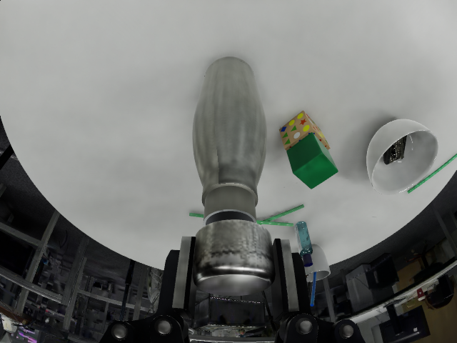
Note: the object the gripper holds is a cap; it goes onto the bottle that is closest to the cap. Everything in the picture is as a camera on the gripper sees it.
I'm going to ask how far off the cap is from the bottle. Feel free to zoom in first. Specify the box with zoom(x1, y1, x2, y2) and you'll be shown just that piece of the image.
zoom(150, 163, 330, 343)
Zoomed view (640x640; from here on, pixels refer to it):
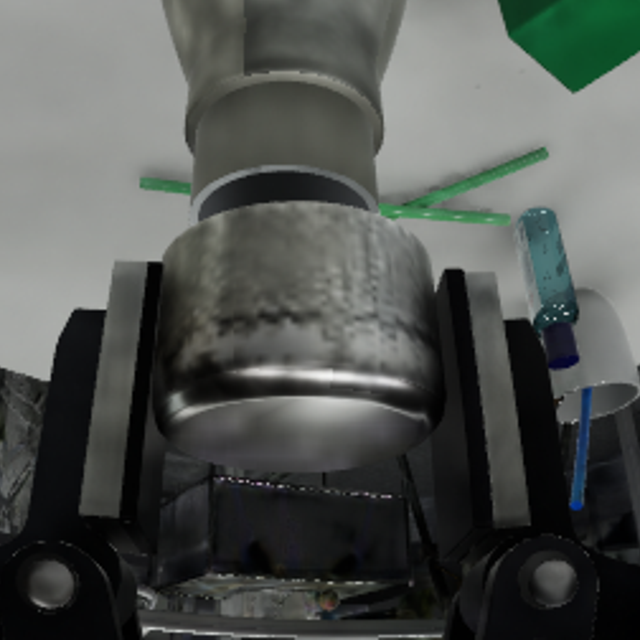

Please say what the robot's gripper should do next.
Move the cap 2 mm left and 11 mm away from the camera. Then slide it straight on.

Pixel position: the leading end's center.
(295, 270)

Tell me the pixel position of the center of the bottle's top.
(284, 222)

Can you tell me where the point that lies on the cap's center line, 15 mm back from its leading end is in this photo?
(296, 362)

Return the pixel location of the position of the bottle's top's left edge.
(188, 223)

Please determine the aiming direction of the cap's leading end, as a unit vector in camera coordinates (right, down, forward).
[0.00, -0.68, 0.73]

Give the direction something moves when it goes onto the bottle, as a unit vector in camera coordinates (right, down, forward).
[0.00, -0.68, 0.73]

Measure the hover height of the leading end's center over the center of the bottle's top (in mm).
15

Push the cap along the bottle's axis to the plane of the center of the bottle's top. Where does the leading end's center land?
(294, 185)
